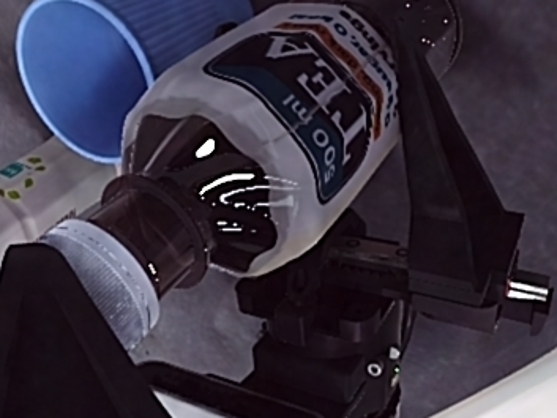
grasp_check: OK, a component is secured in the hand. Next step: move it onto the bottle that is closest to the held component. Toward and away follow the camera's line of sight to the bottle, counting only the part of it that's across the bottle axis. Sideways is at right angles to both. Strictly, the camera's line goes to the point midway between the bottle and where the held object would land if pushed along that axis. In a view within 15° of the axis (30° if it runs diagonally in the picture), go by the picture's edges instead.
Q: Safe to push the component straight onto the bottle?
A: Not yet. Swing the component's tail end 4° toward the camera, pivoting on its leading end. Then push it straight on.
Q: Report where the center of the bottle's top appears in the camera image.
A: [114, 267]
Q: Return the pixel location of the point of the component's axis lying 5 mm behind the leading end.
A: [90, 289]
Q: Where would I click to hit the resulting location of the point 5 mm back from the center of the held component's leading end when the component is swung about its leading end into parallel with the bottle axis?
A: [90, 289]
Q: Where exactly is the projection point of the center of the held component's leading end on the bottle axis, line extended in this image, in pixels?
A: [105, 275]
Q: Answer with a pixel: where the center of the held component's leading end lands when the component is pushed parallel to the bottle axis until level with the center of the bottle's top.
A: [114, 268]
